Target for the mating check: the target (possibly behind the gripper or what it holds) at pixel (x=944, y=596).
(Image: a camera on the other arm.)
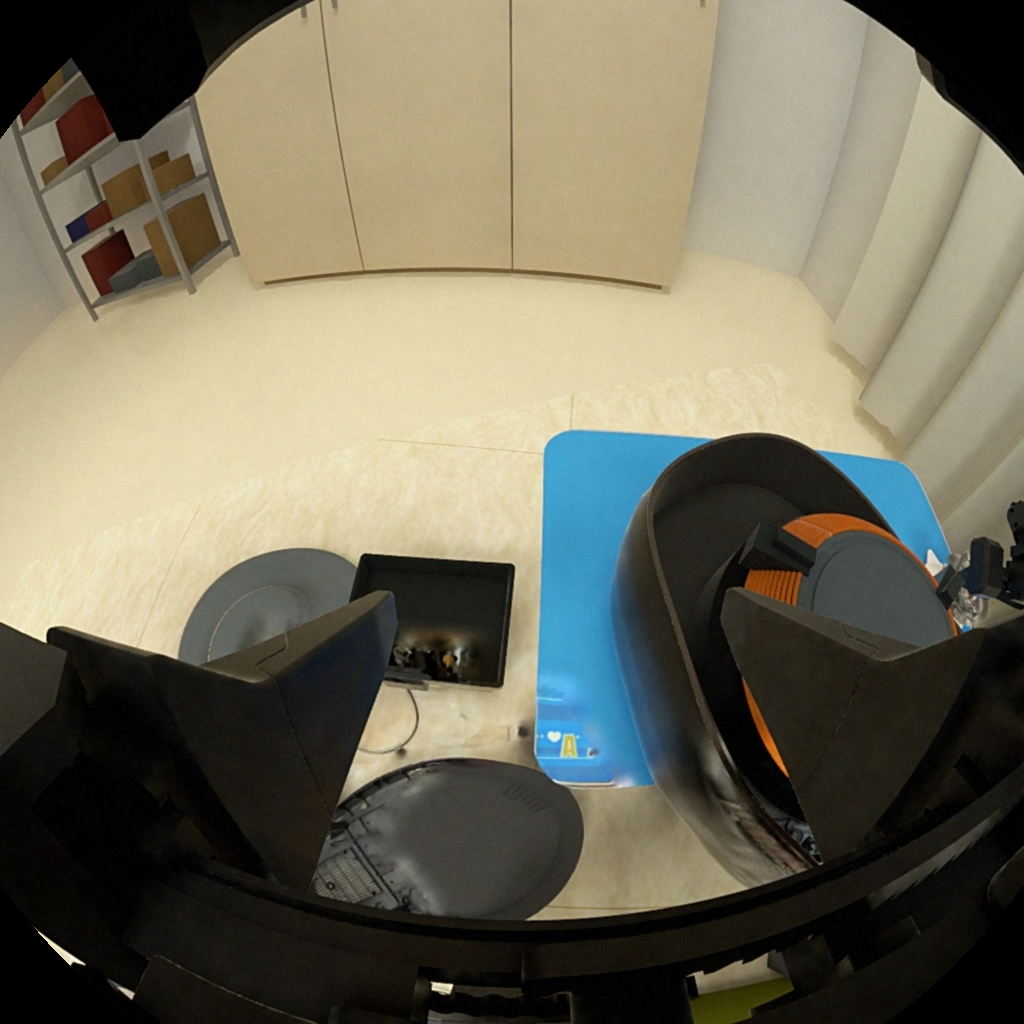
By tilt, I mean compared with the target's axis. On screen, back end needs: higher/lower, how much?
Higher, 7°

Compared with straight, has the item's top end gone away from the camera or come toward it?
Toward

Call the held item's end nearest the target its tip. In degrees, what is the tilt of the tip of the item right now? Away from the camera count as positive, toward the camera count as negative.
+3°

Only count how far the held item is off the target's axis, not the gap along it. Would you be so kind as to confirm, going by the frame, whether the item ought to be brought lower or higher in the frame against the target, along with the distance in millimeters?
Higher, 6.2 mm

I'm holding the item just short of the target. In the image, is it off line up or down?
down

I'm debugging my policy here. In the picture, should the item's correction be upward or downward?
Upward
